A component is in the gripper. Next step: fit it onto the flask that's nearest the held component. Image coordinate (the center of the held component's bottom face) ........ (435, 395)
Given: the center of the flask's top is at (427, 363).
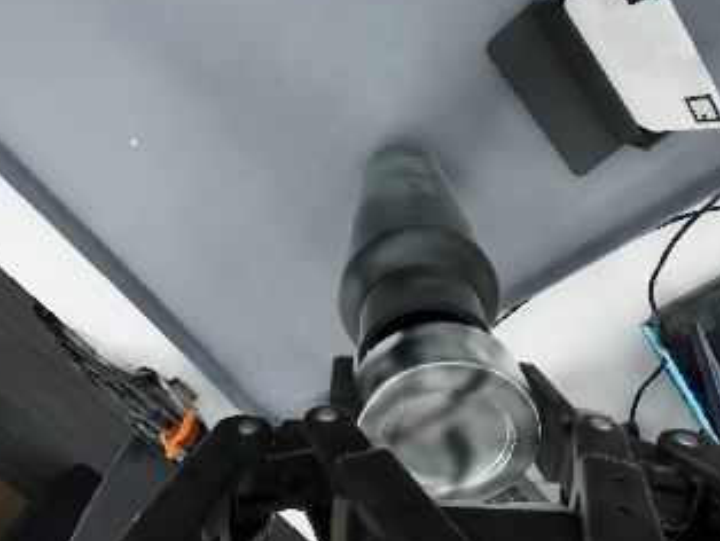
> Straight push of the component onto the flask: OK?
No. Swing the component's tail end 3° to the left, pivoting on its leading end. Move the component 1.0 mm to the left and 4.5 mm nearer to the camera. Then guide it straight on.
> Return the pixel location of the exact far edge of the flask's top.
(435, 417)
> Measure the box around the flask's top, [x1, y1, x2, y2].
[357, 301, 497, 417]
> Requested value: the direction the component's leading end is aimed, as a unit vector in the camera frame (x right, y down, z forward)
[-0.02, -0.45, 0.89]
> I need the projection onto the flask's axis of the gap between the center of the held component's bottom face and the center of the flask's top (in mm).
12.6
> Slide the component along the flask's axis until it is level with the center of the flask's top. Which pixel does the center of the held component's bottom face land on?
(431, 373)
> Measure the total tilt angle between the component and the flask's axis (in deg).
3
